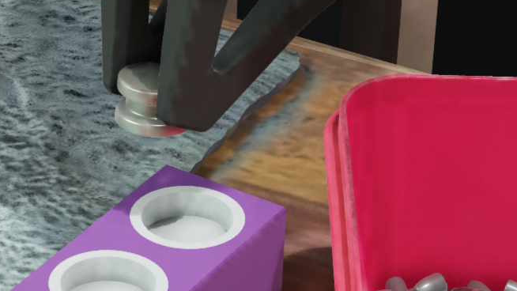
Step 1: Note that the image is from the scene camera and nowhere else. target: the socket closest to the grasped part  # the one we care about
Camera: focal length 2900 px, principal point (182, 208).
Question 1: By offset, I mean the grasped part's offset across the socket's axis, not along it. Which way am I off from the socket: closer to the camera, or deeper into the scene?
Deeper into the scene.

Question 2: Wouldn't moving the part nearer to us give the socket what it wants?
Yes

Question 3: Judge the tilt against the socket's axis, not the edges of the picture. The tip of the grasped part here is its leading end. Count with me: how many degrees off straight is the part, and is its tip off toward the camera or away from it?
5 degrees, toward the camera.

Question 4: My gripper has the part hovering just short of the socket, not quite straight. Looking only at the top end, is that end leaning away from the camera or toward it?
Away from the camera.

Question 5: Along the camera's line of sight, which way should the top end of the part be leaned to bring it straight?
Toward the camera

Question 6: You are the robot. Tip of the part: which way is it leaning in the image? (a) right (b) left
b

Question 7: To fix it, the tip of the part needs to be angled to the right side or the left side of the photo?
It needs to be angled to the right side.

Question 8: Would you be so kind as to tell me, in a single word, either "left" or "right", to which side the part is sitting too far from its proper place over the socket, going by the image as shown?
left
